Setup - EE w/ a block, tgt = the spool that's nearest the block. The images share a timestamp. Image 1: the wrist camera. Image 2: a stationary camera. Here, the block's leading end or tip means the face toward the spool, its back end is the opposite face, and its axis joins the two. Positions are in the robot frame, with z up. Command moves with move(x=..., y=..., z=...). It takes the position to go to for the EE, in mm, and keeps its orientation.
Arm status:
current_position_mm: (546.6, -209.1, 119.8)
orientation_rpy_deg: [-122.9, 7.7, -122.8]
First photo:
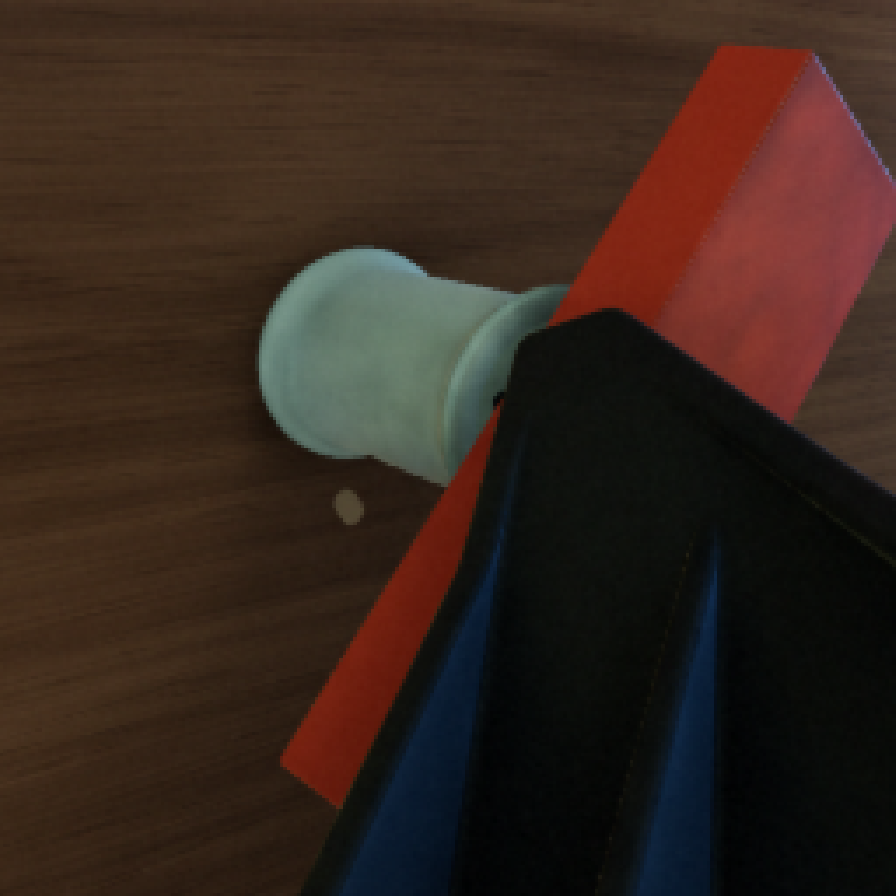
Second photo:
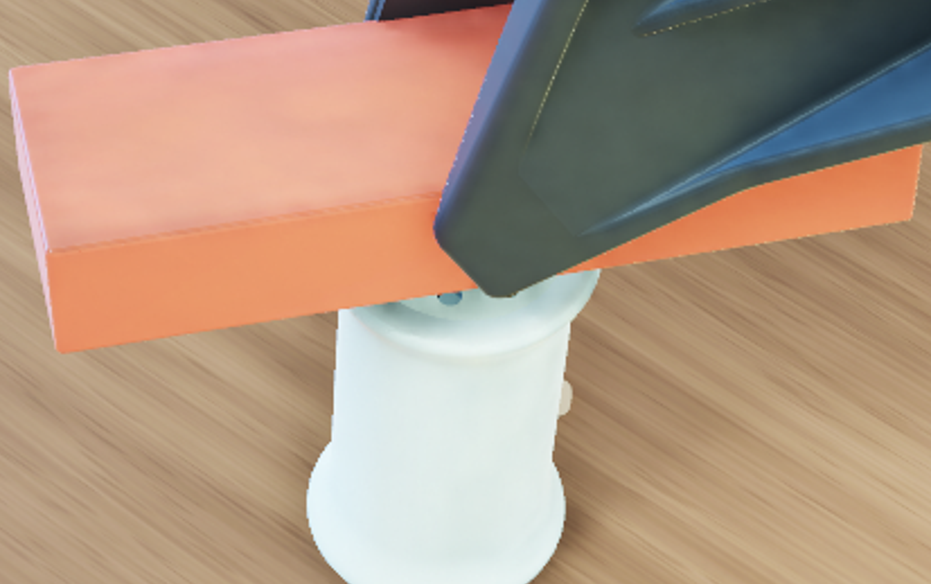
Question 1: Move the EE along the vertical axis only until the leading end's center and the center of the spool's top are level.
move(x=546.6, y=-209.1, z=112.8)
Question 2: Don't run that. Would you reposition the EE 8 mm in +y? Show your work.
Now at (546.6, -209.1, 119.8)
Move by (0.0, 8.0, 0.0)
x: 546.6 + 0.0 = 546.6
y: -209.1 + 8.0 = -201.1
z: 119.8 + 0.0 = 119.8
So: move(x=546.6, y=-201.1, z=119.8)
